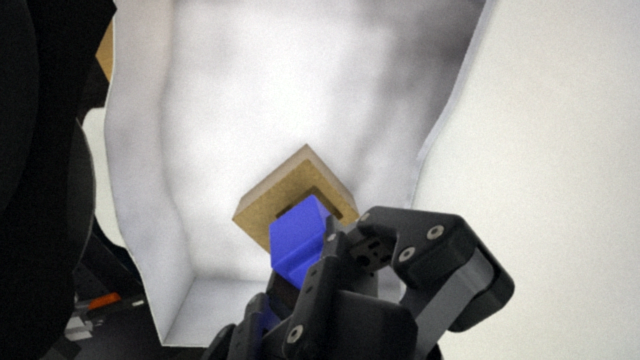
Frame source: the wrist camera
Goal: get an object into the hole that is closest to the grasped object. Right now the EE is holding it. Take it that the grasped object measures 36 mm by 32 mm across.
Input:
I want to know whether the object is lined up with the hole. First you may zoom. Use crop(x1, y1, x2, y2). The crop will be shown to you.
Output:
crop(210, 130, 370, 290)
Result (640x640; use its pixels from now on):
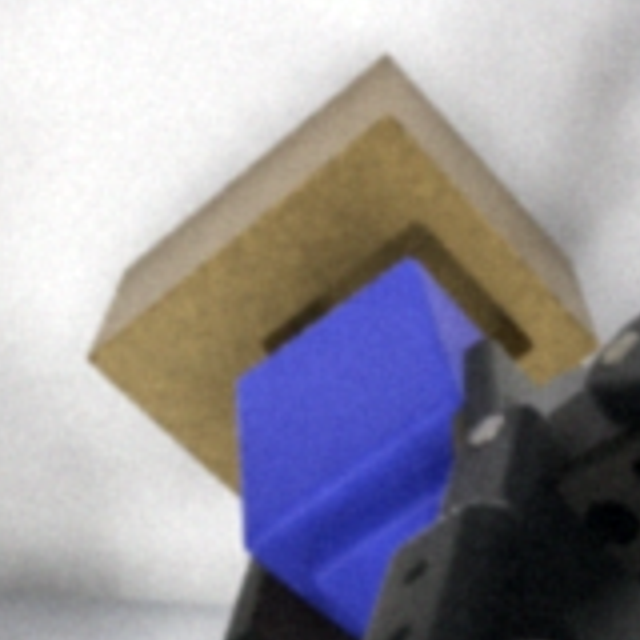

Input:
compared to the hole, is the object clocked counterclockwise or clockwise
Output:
clockwise

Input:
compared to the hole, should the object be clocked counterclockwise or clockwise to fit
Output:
counterclockwise

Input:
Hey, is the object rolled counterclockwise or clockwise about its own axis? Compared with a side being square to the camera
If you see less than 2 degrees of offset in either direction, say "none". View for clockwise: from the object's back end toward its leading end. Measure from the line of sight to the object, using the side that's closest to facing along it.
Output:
Counterclockwise

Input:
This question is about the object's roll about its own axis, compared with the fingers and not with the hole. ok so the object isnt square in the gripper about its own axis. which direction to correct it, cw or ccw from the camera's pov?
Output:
ccw

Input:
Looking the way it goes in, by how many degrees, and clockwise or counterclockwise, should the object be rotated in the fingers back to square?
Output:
It should be rotated 4° counterclockwise back to square.

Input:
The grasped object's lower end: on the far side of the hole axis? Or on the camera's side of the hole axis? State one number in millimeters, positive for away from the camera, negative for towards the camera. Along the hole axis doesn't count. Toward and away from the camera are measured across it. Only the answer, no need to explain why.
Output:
-2.5

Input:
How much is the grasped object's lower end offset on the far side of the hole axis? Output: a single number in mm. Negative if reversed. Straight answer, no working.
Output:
-2.5

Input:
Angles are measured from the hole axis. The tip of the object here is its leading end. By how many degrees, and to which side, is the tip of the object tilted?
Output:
7° to the left

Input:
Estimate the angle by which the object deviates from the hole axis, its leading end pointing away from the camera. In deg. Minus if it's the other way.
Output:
-5

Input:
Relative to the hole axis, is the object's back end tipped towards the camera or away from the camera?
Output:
Away
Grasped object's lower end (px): [379, 377]
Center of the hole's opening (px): [398, 345]
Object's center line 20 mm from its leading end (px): [396, 454]
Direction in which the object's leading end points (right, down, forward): [-0.17, -0.45, 0.88]
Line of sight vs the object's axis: 36 degrees
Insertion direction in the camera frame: [-0.05, -0.38, 0.93]
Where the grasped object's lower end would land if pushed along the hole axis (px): [378, 332]
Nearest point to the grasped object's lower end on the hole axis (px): [399, 390]
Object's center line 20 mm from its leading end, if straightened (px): [379, 445]
